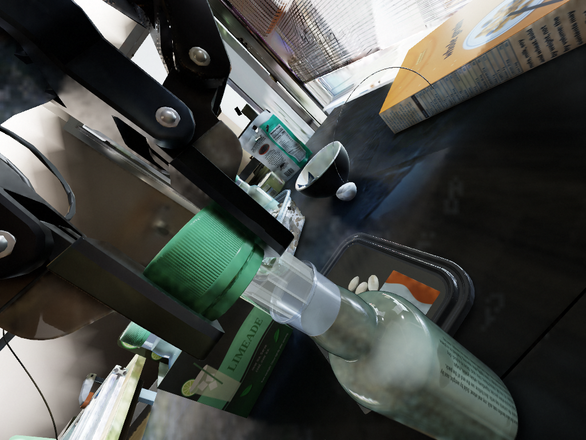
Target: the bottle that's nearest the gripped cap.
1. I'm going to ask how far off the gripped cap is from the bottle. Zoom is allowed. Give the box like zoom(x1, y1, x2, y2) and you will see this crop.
zoom(100, 180, 350, 430)
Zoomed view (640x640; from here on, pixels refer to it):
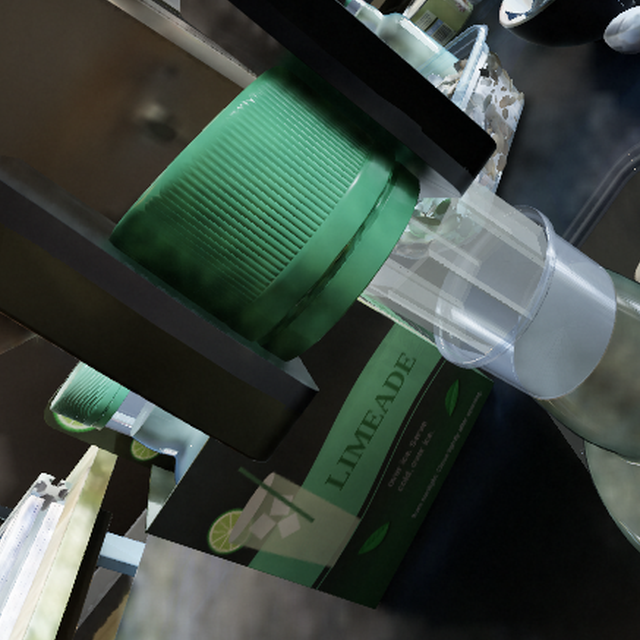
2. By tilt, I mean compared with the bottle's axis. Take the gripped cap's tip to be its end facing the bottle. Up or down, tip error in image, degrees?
Down 6°
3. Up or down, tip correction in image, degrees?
Up 6°
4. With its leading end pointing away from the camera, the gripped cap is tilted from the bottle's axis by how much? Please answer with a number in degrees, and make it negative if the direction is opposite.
-5
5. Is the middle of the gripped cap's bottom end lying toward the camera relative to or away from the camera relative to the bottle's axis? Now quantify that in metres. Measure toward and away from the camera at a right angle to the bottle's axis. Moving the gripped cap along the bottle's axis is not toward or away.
0.0076 m toward
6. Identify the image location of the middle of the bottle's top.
(409, 228)
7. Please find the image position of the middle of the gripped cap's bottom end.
(348, 262)
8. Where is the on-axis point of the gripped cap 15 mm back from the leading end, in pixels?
(242, 182)
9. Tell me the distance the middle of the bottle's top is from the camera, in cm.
8.2 cm
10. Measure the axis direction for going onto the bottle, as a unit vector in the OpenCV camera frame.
[0.73, 0.58, 0.36]
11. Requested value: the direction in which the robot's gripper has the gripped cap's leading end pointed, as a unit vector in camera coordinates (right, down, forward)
[0.71, 0.65, 0.25]
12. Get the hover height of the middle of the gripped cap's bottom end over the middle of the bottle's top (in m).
0.0073
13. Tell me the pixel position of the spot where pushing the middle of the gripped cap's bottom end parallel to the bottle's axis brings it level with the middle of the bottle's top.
(398, 291)
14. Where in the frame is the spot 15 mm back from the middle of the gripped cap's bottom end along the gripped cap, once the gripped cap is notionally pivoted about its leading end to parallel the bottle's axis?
(233, 194)
